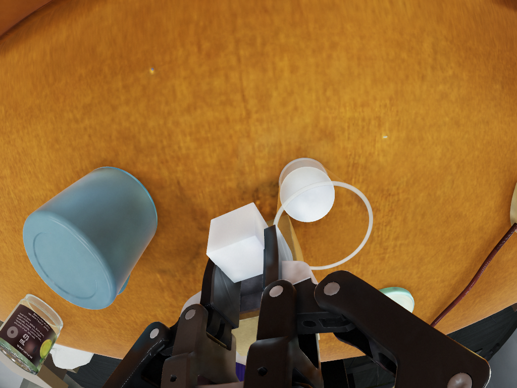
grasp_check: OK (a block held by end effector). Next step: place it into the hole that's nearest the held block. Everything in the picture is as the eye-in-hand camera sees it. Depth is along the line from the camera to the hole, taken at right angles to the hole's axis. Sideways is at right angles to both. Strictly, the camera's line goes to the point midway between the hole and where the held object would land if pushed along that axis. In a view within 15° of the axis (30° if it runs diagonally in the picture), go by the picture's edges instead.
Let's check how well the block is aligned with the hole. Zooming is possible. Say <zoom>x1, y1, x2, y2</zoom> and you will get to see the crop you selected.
<zoom>200, 210, 360, 370</zoom>
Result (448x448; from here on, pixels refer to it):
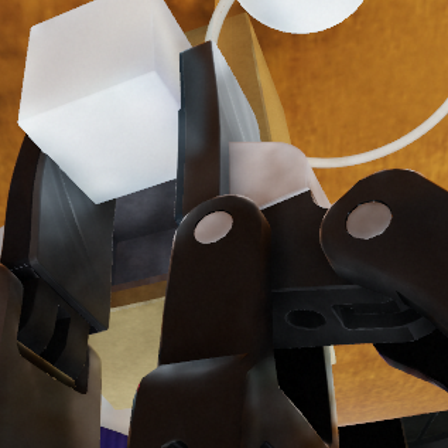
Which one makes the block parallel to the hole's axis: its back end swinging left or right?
Right
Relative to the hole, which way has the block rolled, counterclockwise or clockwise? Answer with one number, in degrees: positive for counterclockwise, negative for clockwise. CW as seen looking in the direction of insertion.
-1
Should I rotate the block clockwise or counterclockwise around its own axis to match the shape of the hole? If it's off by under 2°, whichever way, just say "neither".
neither
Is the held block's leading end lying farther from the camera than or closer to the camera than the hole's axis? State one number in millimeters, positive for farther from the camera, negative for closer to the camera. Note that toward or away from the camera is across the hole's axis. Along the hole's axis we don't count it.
-4
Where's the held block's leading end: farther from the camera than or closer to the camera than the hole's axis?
Closer
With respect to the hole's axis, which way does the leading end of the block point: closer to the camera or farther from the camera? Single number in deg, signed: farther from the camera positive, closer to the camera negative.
7
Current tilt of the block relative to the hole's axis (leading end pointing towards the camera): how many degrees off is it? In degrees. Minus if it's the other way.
-7
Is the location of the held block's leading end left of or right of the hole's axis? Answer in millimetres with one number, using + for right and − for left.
10
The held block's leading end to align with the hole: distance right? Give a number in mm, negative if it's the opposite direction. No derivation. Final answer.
-10
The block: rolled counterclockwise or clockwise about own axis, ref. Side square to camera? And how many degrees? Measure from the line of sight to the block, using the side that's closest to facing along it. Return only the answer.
24° clockwise
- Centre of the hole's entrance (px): [143, 230]
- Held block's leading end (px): [151, 135]
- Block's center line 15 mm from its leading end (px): [112, 83]
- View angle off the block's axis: 47°
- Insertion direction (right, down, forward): [0.36, 0.84, 0.40]
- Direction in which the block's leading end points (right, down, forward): [0.43, 0.74, 0.52]
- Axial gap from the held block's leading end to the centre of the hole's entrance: 24 mm
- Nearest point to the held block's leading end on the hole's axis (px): [96, 150]
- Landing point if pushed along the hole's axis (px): [194, 218]
